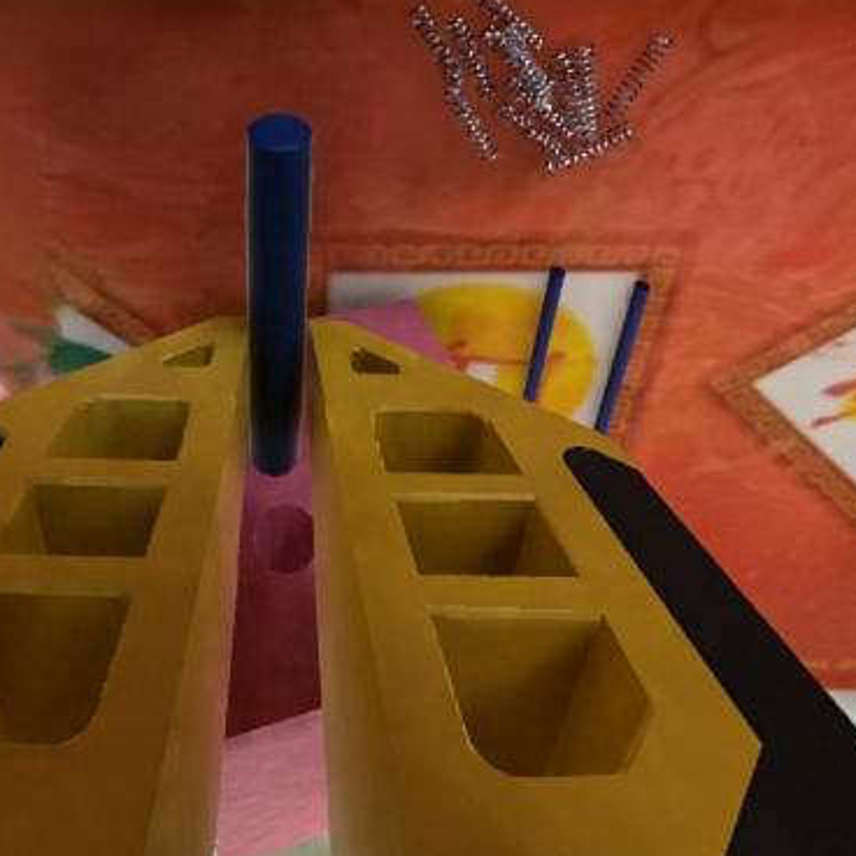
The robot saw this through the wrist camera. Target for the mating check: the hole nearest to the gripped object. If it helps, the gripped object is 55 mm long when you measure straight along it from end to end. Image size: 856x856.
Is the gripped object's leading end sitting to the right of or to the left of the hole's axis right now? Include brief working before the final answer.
Leading end at [274, 453], hole at [285, 537]
Gap along the axis ≈ 24.2 mm
Pushed straight in, it lands at [273, 556]
Its miss has a component of 12.1 px left
Scale that way ≈ 6.47 px/mm
Offset = 12.1 / 6.47 = 1.9 mm
Final answer: left

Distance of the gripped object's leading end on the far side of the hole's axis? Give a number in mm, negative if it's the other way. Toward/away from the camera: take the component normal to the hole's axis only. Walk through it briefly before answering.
Leading end at [274, 453], hole at [285, 537]
Gap along the axis ≈ 24.2 mm
Pushed straight in, it lands at [273, 556]
Its miss has a component of 19.3 px to the near side
Scale that way ≈ 6.8 px/mm
Offset = 19.3 / 6.8 = 2.8 mm
Final answer: -2.8

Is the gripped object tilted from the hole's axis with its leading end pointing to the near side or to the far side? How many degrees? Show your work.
Leading end at [274, 453]
50 mm back along its center line: [279, 167]
If it were straight, that would be at [278, 148]
The difference has a component of 18.0 px to the near side
At about 5.45 px/mm, that's 18.0 / 5.45 = 3.3 mm
Its rear end leans asin(3.3 / 50) = 4° that way, so its leading end points to the far side
Final answer: far side, 4°
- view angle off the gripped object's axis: 31°
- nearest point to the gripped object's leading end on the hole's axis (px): [288, 435]
